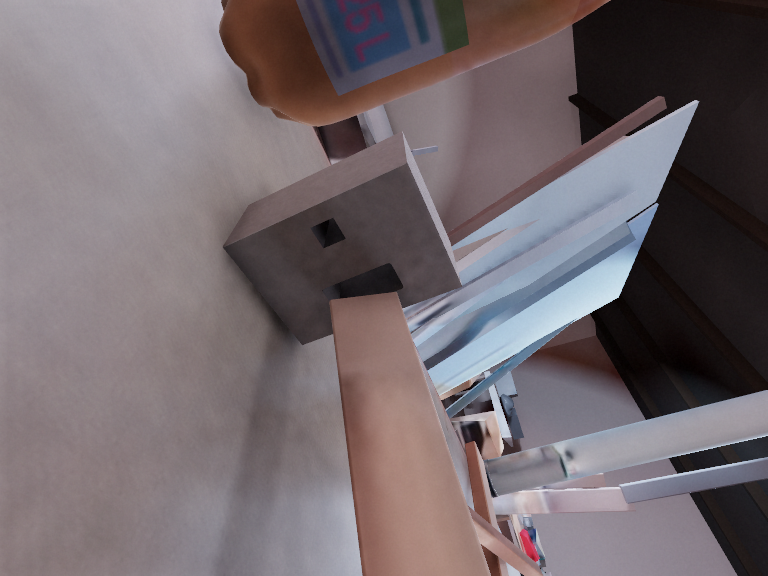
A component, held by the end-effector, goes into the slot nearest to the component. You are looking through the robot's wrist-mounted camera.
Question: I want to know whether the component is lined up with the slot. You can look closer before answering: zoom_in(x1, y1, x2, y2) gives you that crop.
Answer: zoom_in(200, 166, 610, 576)
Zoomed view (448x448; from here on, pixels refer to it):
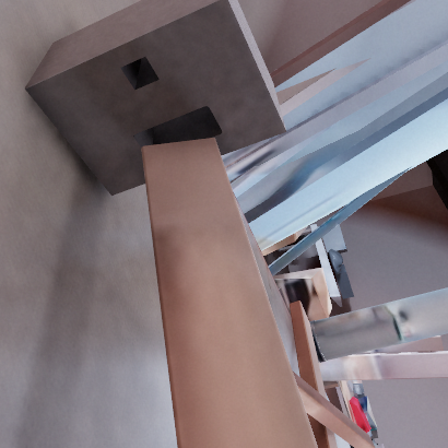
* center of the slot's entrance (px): x=177, y=134
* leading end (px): x=179, y=152
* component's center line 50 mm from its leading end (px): x=204, y=266
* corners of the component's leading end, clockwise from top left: x=141, y=146, x=215, y=137, x=215, y=158, x=143, y=167
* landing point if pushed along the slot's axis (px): x=179, y=145
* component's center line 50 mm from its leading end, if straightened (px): x=173, y=266
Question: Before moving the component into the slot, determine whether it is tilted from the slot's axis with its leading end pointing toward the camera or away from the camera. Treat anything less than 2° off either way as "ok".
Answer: ok
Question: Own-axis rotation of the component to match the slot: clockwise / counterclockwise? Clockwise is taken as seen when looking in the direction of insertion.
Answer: counterclockwise
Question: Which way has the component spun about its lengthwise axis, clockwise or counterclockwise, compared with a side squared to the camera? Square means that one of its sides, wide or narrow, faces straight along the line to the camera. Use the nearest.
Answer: clockwise
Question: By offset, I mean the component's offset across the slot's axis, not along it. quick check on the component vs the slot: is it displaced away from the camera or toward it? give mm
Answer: away from the camera, 5.0 mm
